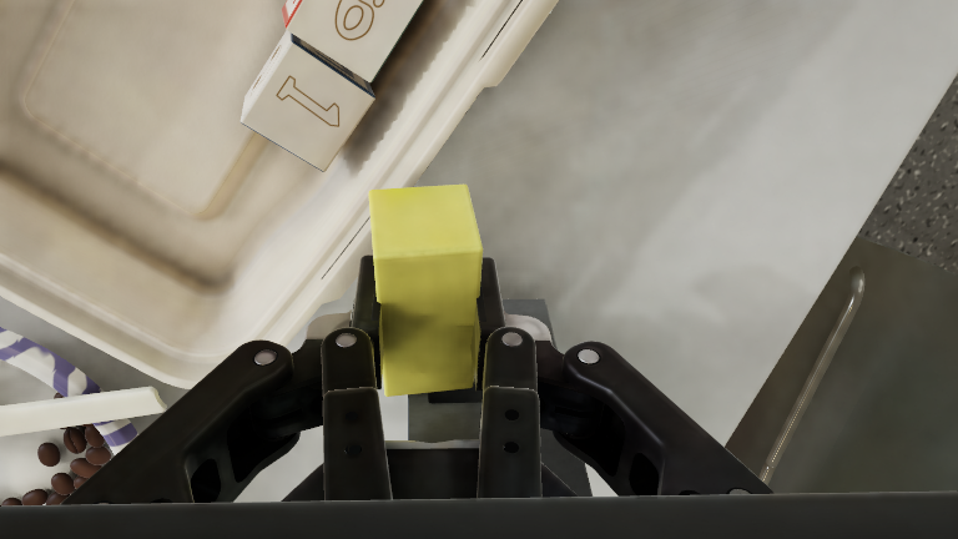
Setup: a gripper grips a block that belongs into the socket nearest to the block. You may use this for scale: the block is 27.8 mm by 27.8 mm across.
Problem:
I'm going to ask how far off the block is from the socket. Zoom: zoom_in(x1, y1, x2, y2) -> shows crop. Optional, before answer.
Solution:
zoom_in(290, 160, 600, 470)
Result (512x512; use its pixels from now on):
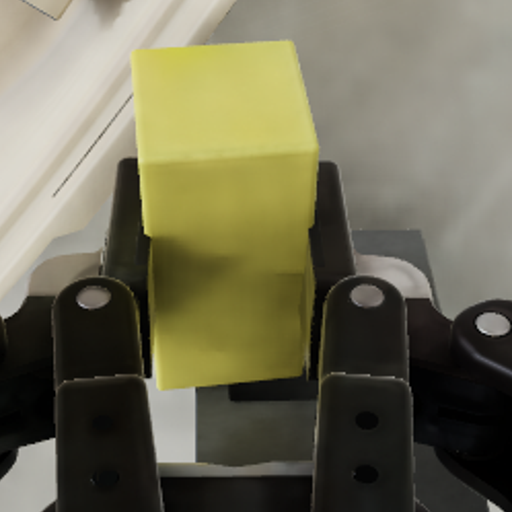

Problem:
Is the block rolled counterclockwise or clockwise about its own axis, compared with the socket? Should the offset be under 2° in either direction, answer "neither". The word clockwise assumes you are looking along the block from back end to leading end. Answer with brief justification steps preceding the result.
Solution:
Across its leading end, its midline runs from [152, 334] to [292, 321]
Matched to the socket, that would run from [152, 329] to [293, 325]
So it's rolled about 5° counterclockwise
Answer: counterclockwise

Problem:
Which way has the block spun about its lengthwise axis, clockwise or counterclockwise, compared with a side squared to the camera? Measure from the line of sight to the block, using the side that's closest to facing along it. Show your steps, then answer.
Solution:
Across its leading end, its midline runs from [152, 334] to [292, 321]
Square to the camera, that would run from [152, 329] to [293, 326]
So it's rolled about 6° counterclockwise
Answer: counterclockwise

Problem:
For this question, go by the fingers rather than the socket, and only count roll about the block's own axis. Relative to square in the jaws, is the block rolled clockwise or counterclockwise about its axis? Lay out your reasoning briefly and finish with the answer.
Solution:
Across its leading end, its midline runs from [152, 334] to [292, 321]
Square in the fingers, that would run from [152, 329] to [293, 326]
So it's rolled about 6° counterclockwise
Answer: counterclockwise

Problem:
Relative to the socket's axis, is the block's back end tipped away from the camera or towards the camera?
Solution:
towards

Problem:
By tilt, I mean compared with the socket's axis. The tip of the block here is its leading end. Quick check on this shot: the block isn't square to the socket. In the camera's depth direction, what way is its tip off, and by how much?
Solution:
Away from the camera, 7°

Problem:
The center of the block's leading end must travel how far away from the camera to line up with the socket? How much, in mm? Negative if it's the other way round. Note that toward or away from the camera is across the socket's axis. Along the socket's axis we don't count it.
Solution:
-1.4

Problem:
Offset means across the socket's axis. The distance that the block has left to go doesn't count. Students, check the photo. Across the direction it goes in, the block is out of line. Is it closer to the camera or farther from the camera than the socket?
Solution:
Farther
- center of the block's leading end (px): [223, 327]
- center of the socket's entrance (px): [300, 344]
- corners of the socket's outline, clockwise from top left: [225, 294], [364, 292], [382, 398], [229, 402]
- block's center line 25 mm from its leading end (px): [222, 243]
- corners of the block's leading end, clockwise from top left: [148, 280], [282, 268], [303, 378], [157, 393]
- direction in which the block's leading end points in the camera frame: [-0.05, 0.71, 0.70]
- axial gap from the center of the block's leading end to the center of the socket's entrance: 2.5 mm
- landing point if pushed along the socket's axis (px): [223, 336]
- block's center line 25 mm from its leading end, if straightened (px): [224, 231]
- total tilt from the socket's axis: 7°
